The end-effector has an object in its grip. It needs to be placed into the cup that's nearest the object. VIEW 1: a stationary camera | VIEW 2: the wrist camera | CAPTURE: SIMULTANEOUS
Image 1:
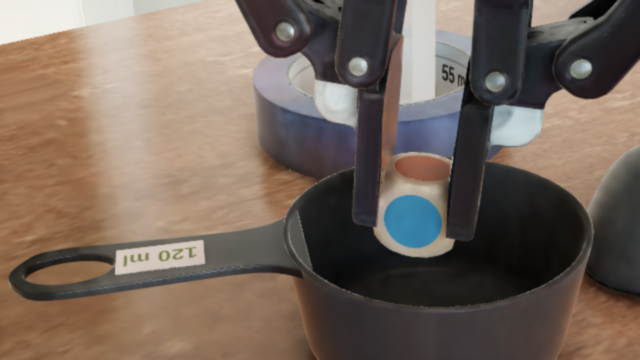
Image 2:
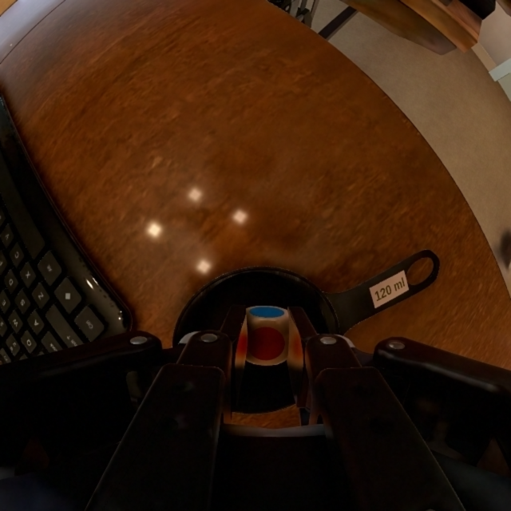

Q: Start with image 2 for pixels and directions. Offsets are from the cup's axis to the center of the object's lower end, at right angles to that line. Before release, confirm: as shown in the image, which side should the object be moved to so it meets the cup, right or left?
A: Left
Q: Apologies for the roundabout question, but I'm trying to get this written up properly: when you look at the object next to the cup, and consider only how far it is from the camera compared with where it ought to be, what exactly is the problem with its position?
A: It's too close to the camera
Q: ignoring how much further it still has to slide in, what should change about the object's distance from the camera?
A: make it farther
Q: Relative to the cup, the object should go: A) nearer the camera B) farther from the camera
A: B
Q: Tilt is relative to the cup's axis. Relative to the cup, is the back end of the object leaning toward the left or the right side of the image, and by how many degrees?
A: Toward the left side, 6 degrees
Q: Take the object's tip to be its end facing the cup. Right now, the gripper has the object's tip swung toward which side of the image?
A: Right
